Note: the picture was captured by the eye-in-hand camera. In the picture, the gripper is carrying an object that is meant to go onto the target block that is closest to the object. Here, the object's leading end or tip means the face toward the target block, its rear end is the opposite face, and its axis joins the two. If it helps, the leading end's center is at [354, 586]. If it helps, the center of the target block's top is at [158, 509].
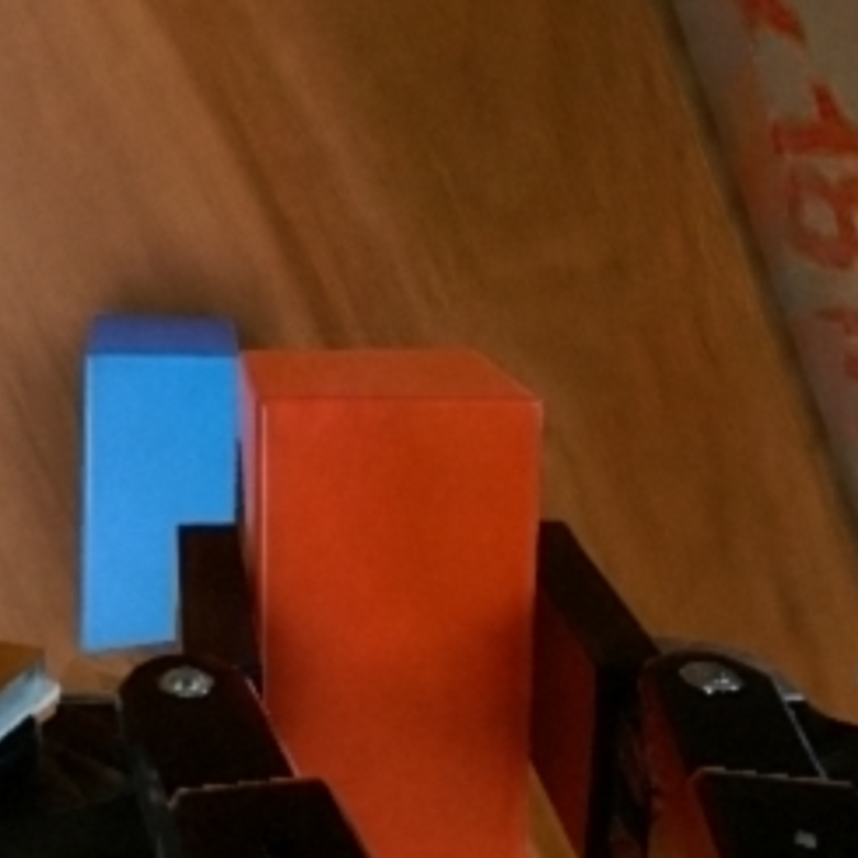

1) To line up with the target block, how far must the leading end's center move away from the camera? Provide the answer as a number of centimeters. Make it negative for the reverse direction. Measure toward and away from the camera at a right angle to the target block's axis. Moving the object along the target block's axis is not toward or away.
2.17

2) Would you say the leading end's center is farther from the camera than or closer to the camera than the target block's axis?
closer

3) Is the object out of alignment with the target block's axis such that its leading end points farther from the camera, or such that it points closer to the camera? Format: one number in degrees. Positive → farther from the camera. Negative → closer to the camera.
6

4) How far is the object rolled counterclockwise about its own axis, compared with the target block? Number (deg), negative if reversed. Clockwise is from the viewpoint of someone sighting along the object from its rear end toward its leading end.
2

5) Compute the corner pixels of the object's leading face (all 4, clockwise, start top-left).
[237, 348], [477, 347], [465, 813], [235, 815]

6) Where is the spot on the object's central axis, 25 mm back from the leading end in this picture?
[386, 665]

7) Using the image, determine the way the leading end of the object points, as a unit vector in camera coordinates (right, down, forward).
[-0.01, -0.12, 0.99]

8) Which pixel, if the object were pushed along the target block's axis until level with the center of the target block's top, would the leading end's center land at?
[295, 382]
